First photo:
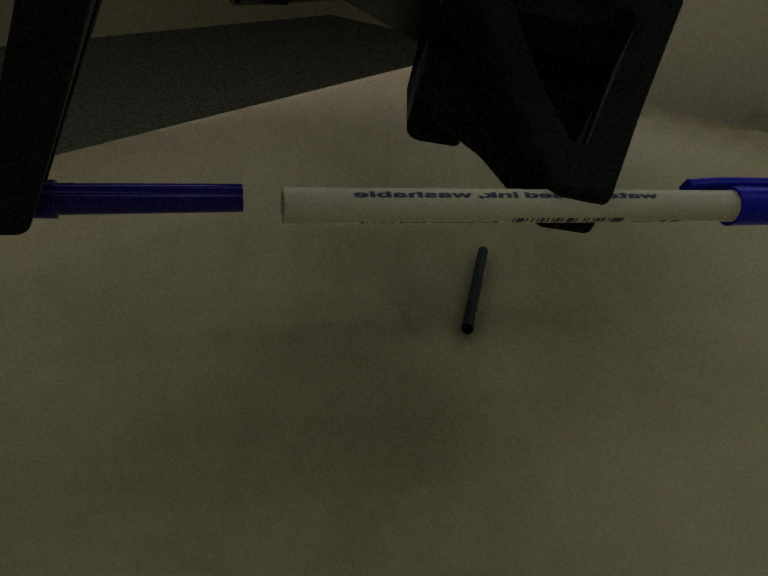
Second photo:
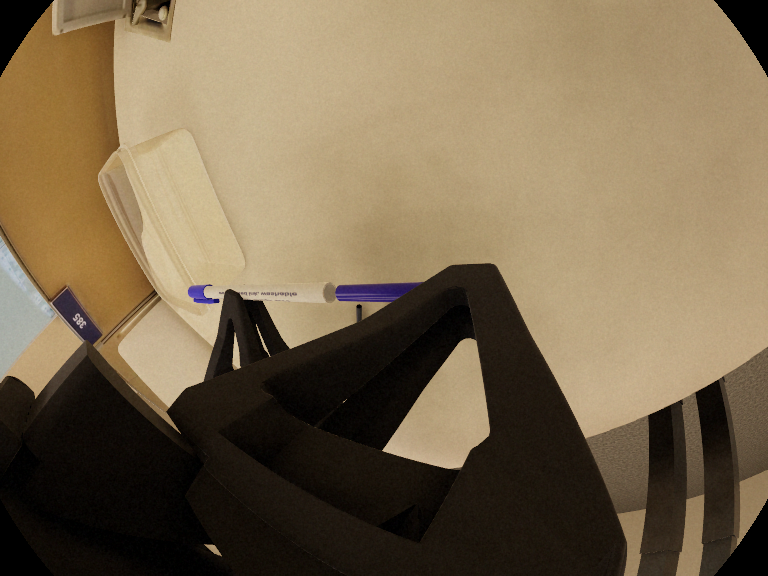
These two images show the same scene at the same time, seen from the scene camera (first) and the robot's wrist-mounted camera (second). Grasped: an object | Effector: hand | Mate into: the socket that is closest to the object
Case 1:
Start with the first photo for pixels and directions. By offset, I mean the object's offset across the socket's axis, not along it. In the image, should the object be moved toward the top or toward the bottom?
Bottom
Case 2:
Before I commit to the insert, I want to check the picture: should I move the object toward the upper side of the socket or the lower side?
Move it toward the lower side in the picture.
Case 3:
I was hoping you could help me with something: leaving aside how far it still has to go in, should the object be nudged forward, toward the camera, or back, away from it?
back
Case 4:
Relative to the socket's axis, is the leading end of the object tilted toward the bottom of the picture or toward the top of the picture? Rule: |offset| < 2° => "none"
none
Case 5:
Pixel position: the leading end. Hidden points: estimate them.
(242, 197)
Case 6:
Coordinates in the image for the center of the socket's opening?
(282, 205)
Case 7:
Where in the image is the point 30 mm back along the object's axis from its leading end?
(91, 198)
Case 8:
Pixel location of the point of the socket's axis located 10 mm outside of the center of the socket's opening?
(236, 205)
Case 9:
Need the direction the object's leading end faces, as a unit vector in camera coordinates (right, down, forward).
[0.97, -0.04, 0.26]
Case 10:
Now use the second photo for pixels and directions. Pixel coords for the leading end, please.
(340, 293)
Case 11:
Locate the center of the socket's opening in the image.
(329, 292)
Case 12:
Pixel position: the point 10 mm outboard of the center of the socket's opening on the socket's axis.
(349, 292)
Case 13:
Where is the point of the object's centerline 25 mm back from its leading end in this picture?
(400, 292)
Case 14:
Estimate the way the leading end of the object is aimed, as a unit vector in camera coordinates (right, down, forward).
[-0.83, 0.02, 0.55]
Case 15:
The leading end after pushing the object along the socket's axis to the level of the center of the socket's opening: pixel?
(323, 292)
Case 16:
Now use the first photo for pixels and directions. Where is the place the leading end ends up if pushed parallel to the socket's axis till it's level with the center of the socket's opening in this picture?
(284, 198)
